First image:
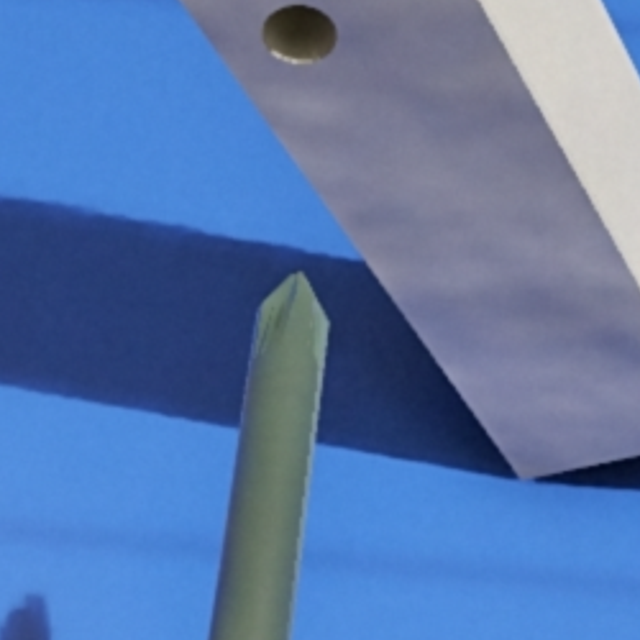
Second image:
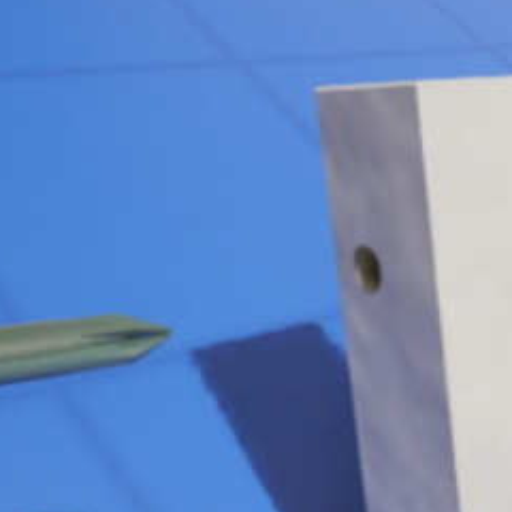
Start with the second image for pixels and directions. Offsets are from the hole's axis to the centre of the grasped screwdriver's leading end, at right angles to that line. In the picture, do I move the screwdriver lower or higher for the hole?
Move it higher in the picture.
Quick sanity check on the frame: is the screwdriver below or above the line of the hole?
Below
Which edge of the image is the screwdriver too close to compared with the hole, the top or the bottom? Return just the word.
bottom
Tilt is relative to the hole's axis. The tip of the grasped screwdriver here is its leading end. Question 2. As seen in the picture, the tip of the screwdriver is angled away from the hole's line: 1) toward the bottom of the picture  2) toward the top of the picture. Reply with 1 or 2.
1
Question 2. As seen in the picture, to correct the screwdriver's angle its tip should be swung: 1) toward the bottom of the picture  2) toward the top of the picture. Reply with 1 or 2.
2
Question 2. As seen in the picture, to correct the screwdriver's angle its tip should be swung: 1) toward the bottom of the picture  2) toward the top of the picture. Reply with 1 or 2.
2
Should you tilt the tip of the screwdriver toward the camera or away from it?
toward
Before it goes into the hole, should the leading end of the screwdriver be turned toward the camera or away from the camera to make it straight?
toward
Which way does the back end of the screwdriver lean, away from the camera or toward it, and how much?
Toward the camera, 5 degrees.
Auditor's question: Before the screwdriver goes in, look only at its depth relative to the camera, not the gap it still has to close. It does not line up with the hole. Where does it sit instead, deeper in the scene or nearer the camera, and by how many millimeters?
Nearer the camera, 1.8 mm
